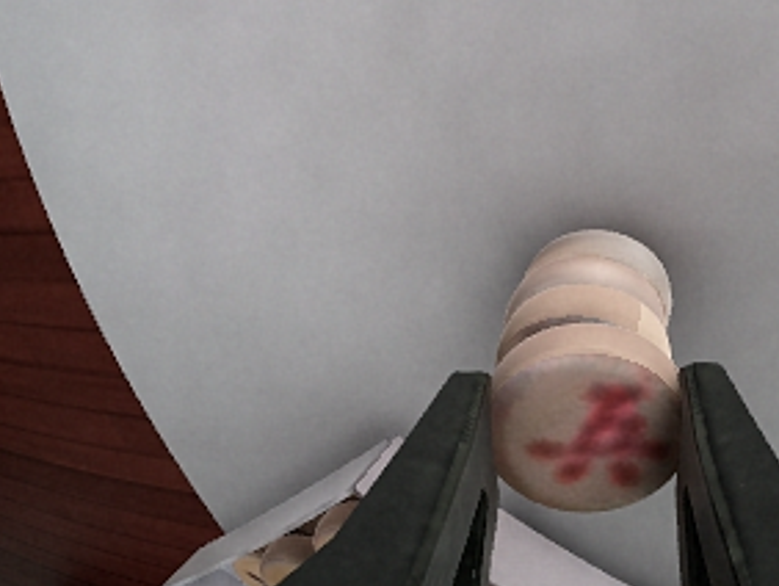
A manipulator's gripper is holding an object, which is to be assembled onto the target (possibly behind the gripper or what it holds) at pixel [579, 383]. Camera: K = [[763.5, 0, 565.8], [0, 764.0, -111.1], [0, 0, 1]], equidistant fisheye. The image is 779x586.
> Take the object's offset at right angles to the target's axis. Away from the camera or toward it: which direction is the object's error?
Toward the camera.

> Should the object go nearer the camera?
No

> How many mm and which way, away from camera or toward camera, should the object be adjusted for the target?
5.9 mm away from the camera.

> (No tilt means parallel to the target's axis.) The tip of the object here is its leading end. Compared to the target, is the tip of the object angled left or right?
Left.

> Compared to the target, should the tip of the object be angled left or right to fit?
Right.

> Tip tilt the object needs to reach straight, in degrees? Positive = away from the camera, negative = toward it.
-12°

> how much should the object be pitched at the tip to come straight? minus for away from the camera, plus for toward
+12°

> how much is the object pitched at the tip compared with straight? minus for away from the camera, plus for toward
-12°

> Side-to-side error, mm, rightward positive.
1.5 mm

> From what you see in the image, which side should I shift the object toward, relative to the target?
The left
